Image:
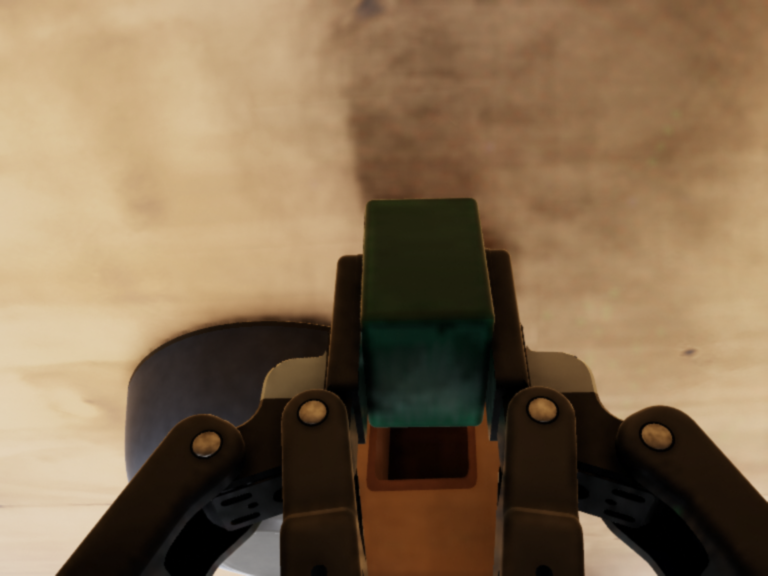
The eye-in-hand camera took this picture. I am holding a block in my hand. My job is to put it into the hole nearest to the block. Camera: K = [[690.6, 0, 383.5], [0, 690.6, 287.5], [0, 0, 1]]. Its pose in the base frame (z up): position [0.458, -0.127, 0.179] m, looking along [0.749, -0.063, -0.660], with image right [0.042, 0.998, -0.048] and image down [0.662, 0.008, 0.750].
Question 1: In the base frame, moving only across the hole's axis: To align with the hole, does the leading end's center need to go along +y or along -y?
-y
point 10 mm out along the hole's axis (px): [417, 399]
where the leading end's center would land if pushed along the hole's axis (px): [442, 452]

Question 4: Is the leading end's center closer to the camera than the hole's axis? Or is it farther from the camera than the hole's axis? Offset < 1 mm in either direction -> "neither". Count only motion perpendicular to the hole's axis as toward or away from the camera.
closer

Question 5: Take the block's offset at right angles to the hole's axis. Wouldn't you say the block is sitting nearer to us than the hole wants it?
Yes

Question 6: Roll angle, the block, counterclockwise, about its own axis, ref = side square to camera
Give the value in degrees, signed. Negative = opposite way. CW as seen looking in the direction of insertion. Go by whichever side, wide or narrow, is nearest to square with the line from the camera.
2

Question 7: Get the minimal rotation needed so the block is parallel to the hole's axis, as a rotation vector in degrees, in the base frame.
[-1, 4, 8]

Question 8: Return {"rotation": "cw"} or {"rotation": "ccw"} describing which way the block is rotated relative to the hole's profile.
{"rotation": "ccw"}

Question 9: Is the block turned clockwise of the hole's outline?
No.
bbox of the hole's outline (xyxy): [374, 360, 469, 480]
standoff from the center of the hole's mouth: 45 mm

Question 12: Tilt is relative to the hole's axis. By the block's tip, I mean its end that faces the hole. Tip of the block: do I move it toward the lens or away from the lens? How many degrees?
Away from the lens, 3°
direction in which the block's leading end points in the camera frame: [0.03, 0.72, 0.70]

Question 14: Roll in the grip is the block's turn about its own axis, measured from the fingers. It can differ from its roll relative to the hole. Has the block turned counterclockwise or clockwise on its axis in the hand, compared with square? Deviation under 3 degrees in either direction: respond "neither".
neither
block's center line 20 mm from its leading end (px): [423, 305]
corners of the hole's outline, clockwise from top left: [381, 365], [464, 360], [469, 477], [374, 480]
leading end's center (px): [422, 362]
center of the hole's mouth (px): [421, 417]

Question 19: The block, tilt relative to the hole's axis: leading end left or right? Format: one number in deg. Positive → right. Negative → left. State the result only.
-8

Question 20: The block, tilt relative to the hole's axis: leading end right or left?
left

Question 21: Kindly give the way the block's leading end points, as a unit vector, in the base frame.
[1.00, -0.01, 0.08]
